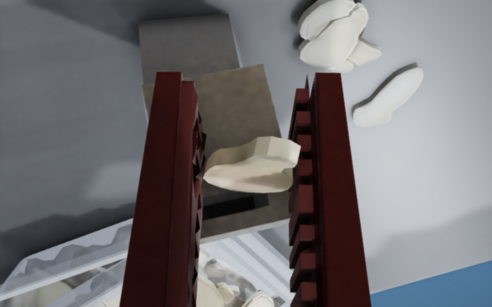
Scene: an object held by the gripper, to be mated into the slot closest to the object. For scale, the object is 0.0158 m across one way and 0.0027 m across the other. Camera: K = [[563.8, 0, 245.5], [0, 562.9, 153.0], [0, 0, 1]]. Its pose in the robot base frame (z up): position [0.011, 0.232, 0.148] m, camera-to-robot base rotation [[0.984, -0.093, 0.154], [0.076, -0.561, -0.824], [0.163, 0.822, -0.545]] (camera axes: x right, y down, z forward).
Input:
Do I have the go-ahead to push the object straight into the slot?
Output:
No. Turn the object 19° counterclockwise, as seen from its tail end. Then slide it straight in.

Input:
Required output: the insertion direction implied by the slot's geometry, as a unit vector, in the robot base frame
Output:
[0.00, -0.92, -0.38]

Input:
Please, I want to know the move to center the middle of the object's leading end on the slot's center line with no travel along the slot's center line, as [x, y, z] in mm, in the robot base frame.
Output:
[0.3, -0.1, 0.3]

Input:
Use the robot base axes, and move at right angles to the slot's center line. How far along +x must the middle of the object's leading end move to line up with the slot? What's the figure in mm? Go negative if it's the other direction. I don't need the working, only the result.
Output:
0.3

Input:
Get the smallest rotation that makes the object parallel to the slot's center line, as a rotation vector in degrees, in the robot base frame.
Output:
[0, 0, 0]

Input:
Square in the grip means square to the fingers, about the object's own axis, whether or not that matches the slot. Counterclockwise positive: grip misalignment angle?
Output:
-5°
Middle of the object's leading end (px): (243, 185)
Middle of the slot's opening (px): (230, 202)
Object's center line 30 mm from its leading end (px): (267, 153)
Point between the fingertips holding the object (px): (248, 109)
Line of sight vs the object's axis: 11°
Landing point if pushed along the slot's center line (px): (229, 201)
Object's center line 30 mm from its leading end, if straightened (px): (269, 153)
